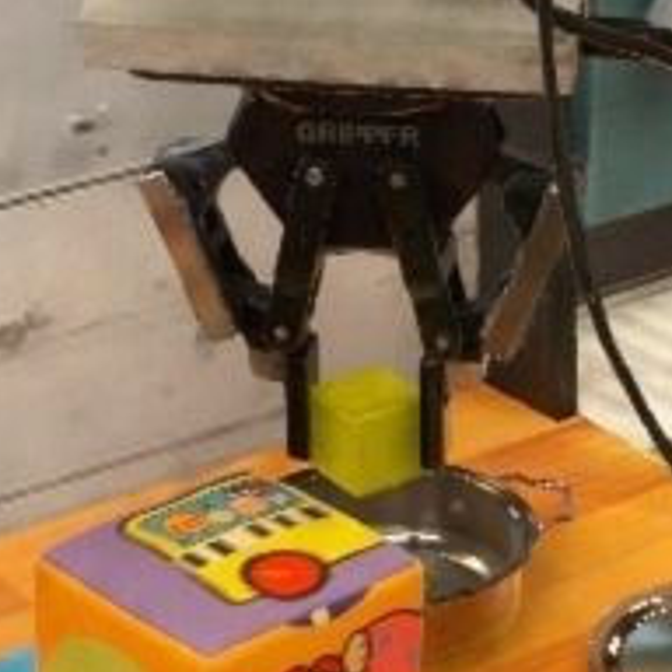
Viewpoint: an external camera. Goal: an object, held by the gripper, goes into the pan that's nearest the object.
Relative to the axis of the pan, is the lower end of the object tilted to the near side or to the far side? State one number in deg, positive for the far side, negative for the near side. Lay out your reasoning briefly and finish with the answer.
If it were straight, the object would be seen about 63° from end-on
It's seen about 62° from end-on
Its top leans 63 - 62 = 1° to the near side, so its lower end points to the far side
So: 1
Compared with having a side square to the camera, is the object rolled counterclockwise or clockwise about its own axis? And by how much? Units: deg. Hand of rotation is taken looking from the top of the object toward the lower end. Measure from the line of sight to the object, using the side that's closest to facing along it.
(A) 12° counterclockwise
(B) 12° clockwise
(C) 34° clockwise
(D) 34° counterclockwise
D
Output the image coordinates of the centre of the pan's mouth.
x=382, y=528
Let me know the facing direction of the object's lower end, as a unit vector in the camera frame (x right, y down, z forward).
[0.03, 0.91, 0.42]
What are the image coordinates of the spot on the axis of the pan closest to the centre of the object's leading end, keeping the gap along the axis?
x=381, y=481
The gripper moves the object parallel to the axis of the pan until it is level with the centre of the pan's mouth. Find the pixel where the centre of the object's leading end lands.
x=370, y=517
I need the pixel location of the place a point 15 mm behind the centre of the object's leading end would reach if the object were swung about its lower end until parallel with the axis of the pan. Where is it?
x=368, y=429
